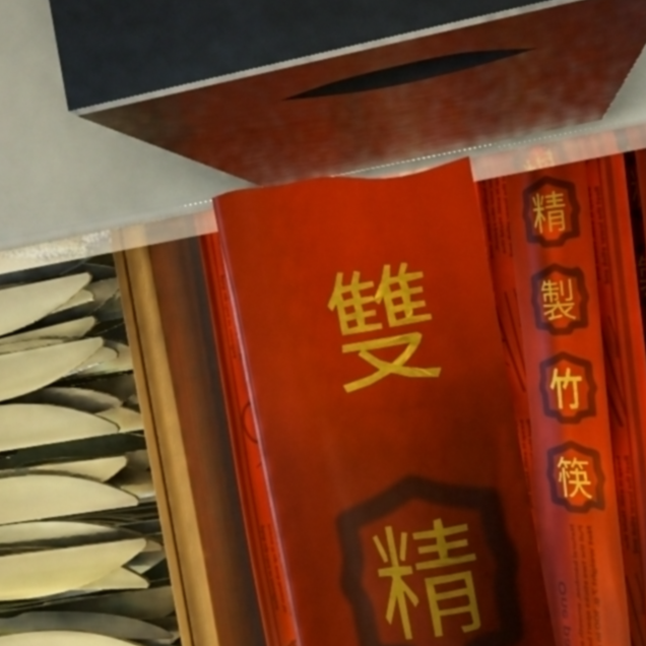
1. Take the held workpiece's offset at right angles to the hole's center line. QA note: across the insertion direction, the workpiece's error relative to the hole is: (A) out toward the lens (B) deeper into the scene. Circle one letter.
A
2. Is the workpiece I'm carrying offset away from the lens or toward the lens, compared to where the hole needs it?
It's offset toward the lens.
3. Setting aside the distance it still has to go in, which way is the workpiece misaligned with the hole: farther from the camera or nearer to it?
Nearer
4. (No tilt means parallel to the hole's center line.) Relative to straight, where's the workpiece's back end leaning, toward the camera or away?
It's leaning away from the camera.
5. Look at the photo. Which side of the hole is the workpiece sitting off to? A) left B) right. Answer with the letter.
A
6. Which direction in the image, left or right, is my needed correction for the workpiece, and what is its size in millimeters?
Right, 9.4 mm
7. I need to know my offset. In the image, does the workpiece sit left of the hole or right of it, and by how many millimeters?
Left of it, 9.4 mm
